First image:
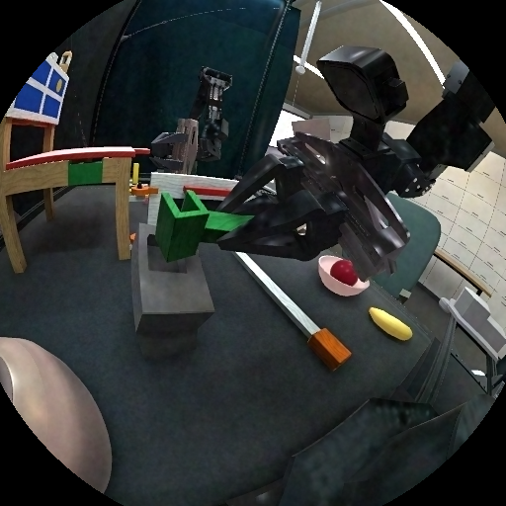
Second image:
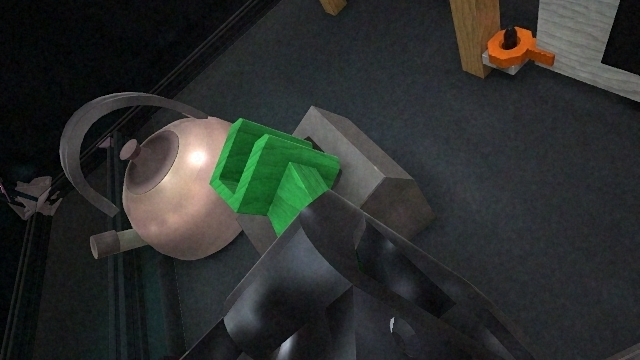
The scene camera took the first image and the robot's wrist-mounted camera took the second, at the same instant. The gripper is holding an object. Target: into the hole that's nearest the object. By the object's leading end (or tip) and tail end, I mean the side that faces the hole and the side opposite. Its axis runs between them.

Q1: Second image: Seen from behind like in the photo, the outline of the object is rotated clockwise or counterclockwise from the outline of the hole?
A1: counterclockwise
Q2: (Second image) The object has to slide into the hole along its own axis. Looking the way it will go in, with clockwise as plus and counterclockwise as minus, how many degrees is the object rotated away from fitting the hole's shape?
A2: -16°
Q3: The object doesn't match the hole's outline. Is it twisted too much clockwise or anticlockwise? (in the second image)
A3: anticlockwise
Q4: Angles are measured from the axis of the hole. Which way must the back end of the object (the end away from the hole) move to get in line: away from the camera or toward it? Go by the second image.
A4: Toward it
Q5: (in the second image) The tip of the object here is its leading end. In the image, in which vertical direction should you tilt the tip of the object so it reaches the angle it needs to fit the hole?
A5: Up
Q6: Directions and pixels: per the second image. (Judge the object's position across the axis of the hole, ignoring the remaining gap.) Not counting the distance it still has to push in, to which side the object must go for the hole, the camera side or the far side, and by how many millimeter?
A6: To the far side, 7.7 mm.
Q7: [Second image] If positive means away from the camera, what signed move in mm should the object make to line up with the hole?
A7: +7.7 mm
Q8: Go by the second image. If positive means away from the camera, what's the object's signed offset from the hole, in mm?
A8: -7.7 mm
